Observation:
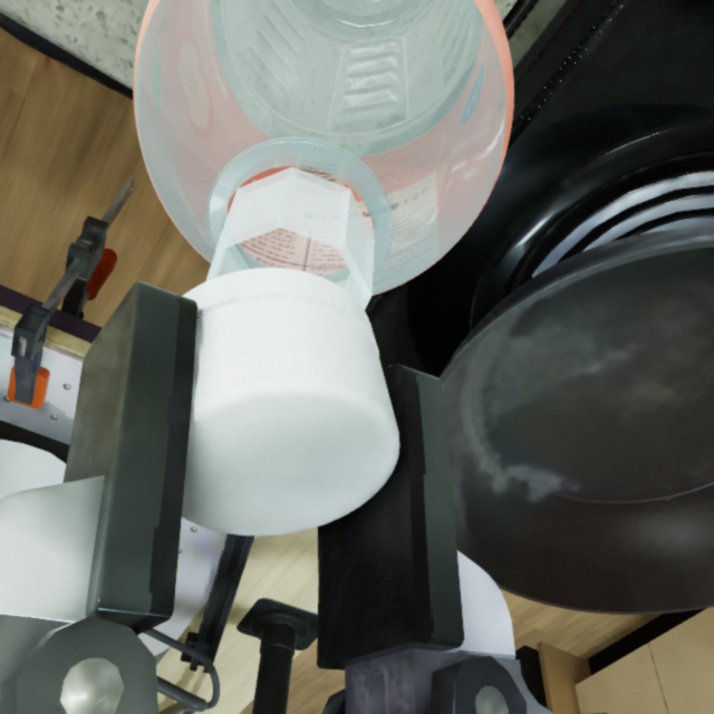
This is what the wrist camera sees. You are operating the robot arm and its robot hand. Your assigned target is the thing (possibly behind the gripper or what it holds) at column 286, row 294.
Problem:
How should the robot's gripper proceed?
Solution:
Swing the held cap's back end 13 deg left and 3 deg closer to the camera, pivoting on its leading end. Move the held cap 1.4 mm right and 1.9 mm closer to the camera. Then guide it straight on.
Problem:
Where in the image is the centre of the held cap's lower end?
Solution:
[264, 354]
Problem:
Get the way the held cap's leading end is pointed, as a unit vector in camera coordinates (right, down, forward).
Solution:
[-0.17, -0.69, 0.70]
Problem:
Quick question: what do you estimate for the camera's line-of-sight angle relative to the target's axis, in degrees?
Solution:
35
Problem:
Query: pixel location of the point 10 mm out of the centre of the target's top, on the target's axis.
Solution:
[278, 334]
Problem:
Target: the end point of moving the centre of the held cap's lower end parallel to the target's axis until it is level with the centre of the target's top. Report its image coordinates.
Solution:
[275, 302]
